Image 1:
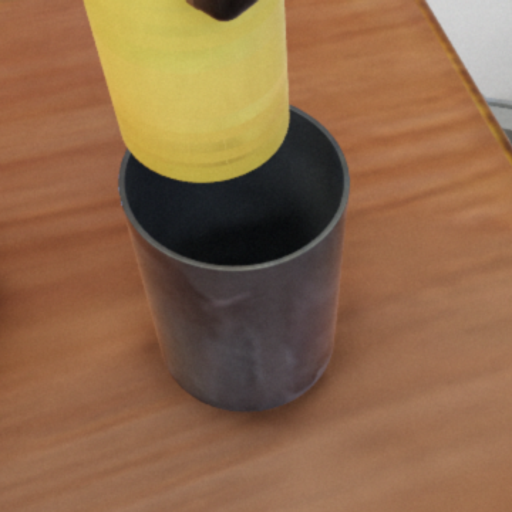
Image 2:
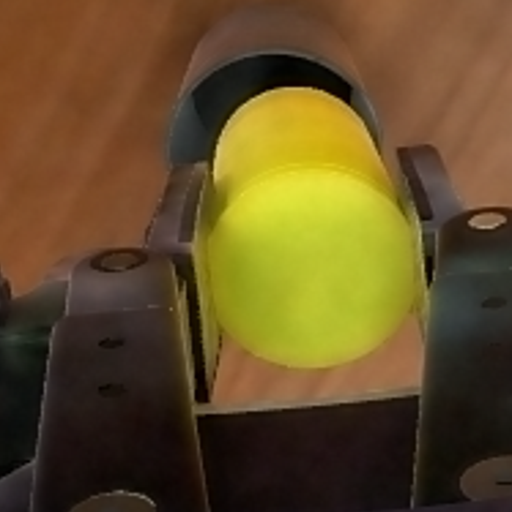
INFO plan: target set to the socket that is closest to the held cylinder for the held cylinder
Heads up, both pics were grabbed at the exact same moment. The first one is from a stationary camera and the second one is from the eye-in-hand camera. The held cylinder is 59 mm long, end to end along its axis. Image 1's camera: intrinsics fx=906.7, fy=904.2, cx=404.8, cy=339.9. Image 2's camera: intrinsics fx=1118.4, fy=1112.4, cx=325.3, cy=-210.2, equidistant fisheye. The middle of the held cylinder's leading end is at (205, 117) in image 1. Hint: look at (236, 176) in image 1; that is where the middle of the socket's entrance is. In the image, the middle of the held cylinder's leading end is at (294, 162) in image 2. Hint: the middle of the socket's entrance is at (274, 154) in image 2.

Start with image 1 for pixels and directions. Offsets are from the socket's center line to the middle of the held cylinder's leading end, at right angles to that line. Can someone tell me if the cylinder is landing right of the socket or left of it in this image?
It's landing left of it.
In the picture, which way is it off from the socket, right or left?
left
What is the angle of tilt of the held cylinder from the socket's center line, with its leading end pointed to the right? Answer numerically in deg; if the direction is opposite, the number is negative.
2
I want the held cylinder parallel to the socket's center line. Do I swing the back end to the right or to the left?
right
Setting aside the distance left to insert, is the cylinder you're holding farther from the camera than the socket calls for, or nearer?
Farther
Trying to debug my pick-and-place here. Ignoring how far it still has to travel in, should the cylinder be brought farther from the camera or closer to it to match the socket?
Closer
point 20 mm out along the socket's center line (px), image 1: (230, 101)
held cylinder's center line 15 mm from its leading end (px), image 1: (195, 54)
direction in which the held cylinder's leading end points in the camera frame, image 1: [-0.08, 0.48, 0.87]
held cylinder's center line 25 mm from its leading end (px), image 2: (300, 201)
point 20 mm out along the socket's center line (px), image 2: (275, 184)
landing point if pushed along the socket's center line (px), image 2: (292, 140)
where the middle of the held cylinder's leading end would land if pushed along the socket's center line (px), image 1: (212, 174)
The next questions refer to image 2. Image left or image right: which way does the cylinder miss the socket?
Image right
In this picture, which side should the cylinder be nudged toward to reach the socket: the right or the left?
It should be nudged toward the left.
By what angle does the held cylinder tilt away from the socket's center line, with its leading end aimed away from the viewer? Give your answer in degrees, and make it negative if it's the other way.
2
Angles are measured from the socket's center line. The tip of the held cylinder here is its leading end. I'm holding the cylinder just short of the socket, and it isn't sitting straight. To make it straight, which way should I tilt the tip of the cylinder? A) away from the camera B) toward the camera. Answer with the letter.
B
